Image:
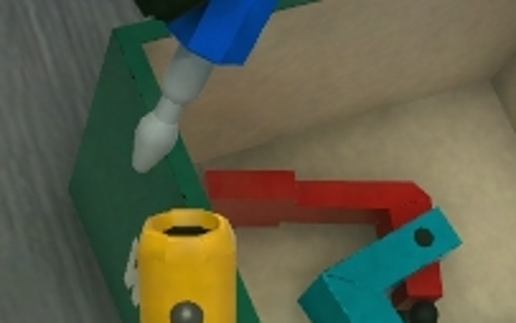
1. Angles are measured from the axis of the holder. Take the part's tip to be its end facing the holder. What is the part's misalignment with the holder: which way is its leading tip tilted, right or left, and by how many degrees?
Left, 27.6 degrees

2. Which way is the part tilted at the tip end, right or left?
Left

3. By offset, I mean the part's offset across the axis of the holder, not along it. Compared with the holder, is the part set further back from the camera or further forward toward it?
Further back

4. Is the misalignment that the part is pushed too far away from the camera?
Yes

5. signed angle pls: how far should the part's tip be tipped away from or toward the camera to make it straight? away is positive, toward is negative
-14.2°

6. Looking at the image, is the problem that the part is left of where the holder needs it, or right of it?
It's left of it.

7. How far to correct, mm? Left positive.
-5.1 mm

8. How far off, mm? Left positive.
5.1 mm
